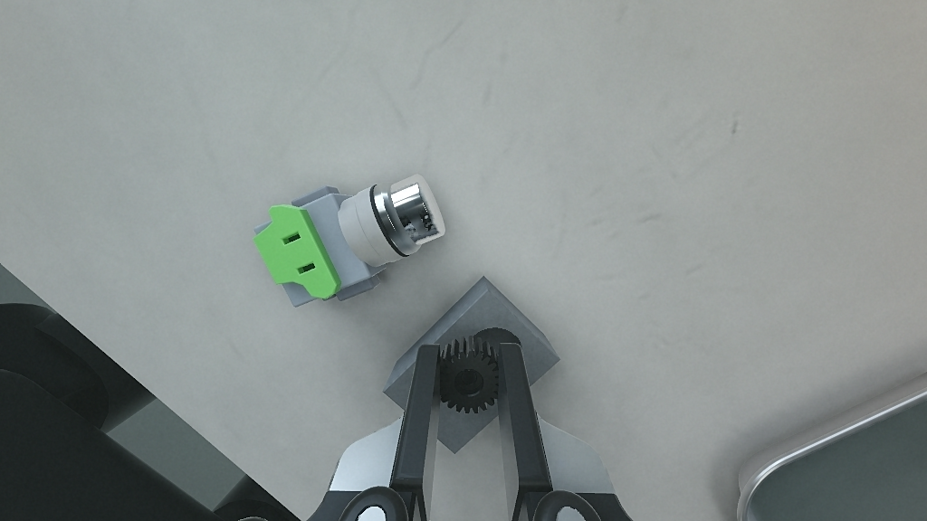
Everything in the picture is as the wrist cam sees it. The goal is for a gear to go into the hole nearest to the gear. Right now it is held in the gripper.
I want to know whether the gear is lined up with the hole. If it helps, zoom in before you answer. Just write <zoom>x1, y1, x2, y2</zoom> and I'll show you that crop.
<zoom>390, 270, 580, 460</zoom>
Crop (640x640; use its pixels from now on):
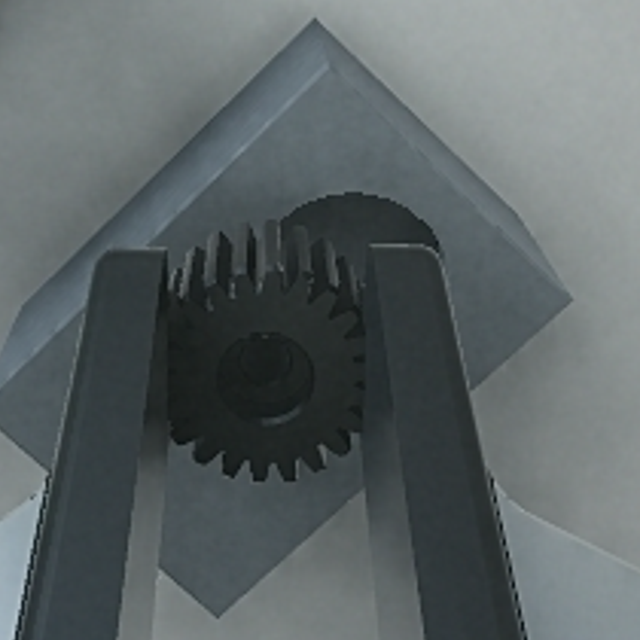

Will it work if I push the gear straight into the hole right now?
Not yet. Swing the gear's rear end 2 degrees away from the viewer, pivoting on its leading end. Move the gear 0.0098 m to the right and 0.0039 m away from the viewer. Then push it straight in.

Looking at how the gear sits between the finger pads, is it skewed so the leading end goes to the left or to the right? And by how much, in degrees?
0 degrees

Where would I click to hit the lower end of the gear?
(265, 317)

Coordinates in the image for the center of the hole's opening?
(350, 286)

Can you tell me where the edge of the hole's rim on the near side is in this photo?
(341, 193)

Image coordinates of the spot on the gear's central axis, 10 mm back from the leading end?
(265, 368)

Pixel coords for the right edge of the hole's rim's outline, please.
(449, 276)

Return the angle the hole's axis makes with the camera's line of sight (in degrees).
28 degrees

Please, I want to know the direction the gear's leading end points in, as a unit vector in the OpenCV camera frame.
[0.02, -0.11, 0.99]

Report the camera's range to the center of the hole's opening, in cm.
11.9 cm

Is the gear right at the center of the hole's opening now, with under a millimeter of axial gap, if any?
No

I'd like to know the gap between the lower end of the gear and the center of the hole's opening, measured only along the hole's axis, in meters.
0.0119 m

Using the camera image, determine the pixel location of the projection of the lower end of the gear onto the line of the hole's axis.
(361, 342)

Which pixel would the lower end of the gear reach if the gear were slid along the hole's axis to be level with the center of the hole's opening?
(264, 264)
